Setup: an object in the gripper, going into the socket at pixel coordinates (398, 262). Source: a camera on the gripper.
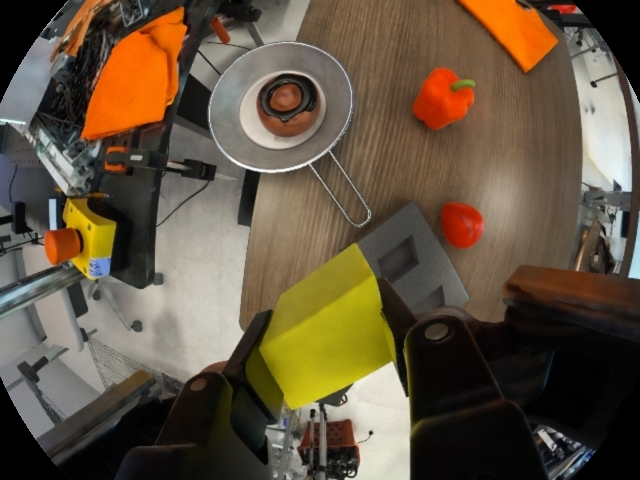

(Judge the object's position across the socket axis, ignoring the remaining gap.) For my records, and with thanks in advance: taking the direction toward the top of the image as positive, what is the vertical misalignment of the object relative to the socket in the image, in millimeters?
+13.7 mm
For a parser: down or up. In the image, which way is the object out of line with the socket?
up
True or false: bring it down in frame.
True
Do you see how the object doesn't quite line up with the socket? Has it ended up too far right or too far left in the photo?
It's ended up too far left.
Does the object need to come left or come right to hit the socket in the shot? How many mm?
Right, 67.1 mm
